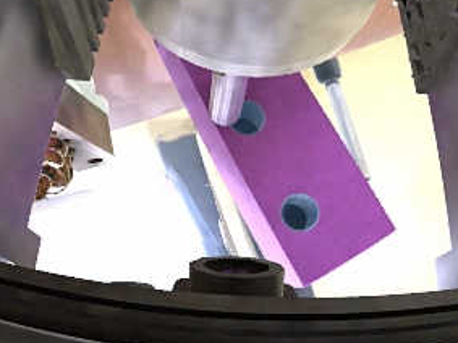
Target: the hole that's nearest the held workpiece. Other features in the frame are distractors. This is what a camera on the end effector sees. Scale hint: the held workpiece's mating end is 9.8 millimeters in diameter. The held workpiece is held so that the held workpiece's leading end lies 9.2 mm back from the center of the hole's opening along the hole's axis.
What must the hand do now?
Tilt the held workpiece's rear end 6° towards the camera, pivoting on its leading end. Shift the held workpiece 7 mm right and 3 mm away from the camera. Then slide it straight in.
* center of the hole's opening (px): [246, 117]
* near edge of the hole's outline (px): [243, 134]
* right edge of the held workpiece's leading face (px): [240, 114]
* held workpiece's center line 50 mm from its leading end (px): [241, 11]
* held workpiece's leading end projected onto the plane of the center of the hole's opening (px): [223, 121]
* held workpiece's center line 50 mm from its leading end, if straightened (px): [236, 29]
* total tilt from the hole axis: 6°
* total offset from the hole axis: 8 mm
